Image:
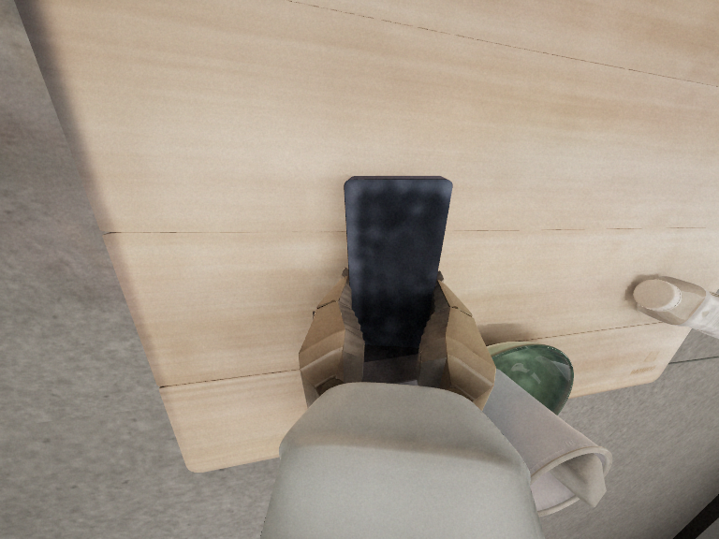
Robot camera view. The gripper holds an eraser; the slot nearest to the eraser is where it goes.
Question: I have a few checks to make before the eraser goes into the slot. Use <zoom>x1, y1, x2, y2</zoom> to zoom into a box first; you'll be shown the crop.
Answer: <zoom>240, 140, 540, 440</zoom>
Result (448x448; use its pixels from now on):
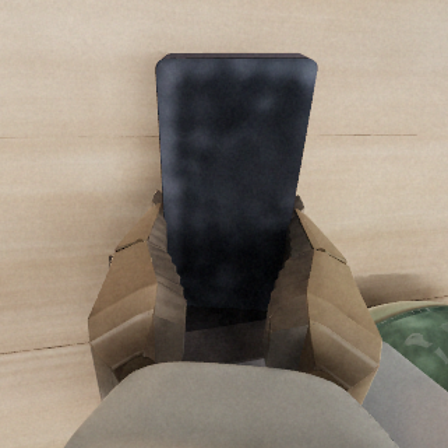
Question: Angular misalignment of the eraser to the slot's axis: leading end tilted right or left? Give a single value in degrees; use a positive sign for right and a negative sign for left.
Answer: 0.7
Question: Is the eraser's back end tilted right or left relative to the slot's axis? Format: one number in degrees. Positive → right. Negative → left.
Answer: -0.7
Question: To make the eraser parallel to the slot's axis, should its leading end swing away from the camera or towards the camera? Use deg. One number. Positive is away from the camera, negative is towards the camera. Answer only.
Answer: -2.6
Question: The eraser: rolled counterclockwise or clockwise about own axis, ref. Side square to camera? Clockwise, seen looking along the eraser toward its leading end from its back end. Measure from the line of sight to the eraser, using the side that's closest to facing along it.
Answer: Counterclockwise
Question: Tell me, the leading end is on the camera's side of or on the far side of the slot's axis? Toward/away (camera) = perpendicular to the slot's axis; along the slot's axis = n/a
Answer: Far side
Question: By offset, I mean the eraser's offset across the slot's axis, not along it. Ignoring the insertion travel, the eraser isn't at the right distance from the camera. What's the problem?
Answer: It's too far from the camera.
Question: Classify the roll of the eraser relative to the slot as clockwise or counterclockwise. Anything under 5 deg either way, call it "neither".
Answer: Clockwise
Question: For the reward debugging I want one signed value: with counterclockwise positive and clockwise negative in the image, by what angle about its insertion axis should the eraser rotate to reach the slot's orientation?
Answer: 18.0°
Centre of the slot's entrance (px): [220, 307]
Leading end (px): [221, 292]
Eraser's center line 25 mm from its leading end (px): [223, 256]
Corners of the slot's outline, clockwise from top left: [161, 299], [261, 285], [282, 316], [172, 334]
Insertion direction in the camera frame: [-0.01, 0.92, 0.39]
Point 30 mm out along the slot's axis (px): [223, 262]
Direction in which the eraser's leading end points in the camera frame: [0.00, 0.90, 0.43]
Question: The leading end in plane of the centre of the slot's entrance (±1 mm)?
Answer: No
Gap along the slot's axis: 4.2 mm
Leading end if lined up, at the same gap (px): [221, 301]
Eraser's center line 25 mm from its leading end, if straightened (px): [223, 255]
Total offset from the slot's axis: 7.8 mm
